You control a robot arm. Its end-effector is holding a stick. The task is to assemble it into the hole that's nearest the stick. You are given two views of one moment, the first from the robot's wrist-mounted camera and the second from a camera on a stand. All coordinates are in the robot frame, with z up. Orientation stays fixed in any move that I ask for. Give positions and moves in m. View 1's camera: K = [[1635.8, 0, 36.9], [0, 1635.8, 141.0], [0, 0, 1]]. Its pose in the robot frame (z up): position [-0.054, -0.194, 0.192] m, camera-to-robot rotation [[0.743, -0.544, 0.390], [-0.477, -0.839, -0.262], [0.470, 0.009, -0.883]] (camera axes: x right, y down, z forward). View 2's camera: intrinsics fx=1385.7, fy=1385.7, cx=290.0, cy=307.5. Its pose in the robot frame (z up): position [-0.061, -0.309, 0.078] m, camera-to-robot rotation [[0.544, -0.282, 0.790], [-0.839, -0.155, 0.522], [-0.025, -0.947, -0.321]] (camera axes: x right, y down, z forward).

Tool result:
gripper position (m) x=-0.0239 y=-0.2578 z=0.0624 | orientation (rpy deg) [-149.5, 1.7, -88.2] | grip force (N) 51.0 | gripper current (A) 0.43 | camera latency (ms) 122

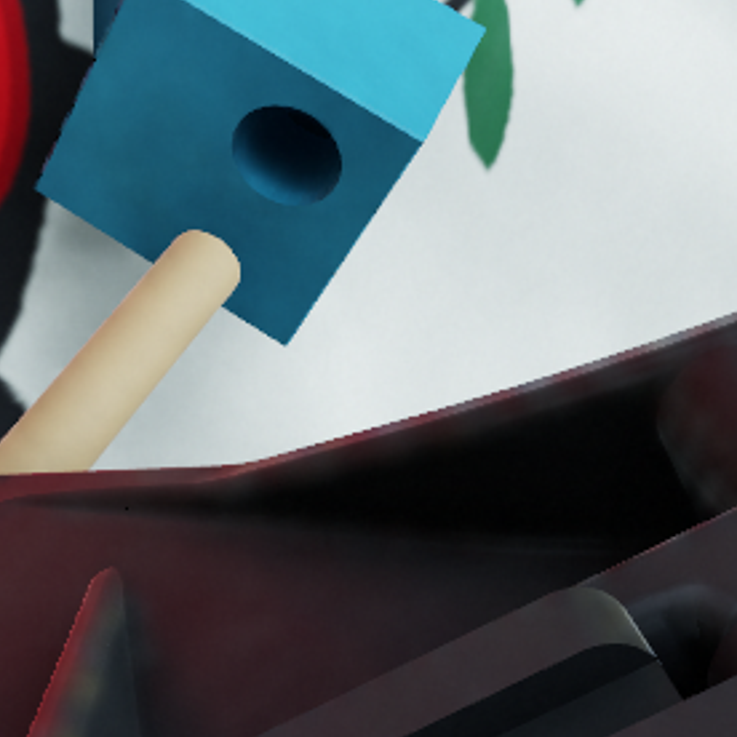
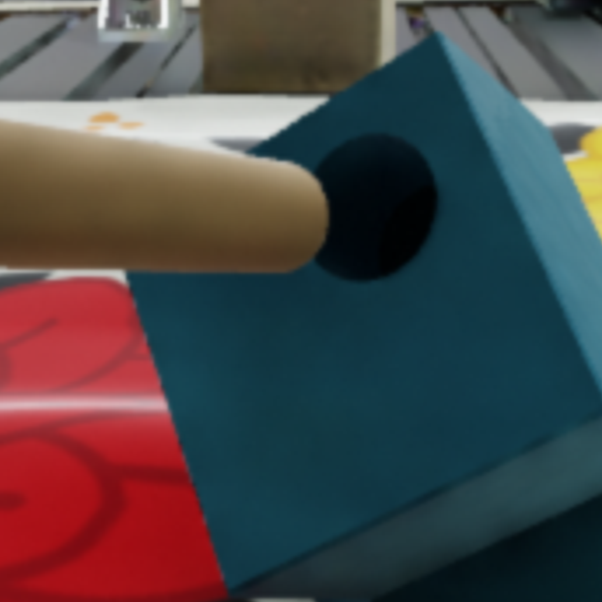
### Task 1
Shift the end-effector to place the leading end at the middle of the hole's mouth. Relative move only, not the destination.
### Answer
x=0.0155 y=0.0022 z=-0.0031
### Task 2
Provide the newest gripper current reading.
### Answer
0.43 A
